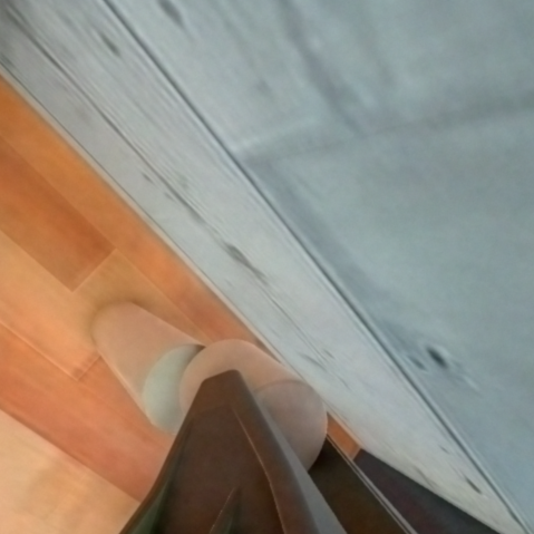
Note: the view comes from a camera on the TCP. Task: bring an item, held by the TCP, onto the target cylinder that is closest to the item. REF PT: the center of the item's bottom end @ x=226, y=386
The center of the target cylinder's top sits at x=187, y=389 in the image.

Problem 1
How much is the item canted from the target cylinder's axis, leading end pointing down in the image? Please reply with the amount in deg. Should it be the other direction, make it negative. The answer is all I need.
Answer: -5
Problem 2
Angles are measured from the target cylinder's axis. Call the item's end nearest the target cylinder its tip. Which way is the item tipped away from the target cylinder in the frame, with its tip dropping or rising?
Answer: rising
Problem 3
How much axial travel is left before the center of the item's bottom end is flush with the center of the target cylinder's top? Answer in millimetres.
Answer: 15.1 mm
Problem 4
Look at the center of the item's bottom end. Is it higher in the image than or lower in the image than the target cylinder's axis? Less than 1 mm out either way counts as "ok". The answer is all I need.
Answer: higher
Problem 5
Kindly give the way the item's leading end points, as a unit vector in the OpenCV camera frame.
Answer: [-0.39, -0.18, 0.90]
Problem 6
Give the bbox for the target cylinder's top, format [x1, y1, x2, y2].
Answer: [142, 343, 229, 435]
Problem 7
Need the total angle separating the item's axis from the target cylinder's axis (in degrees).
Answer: 6°
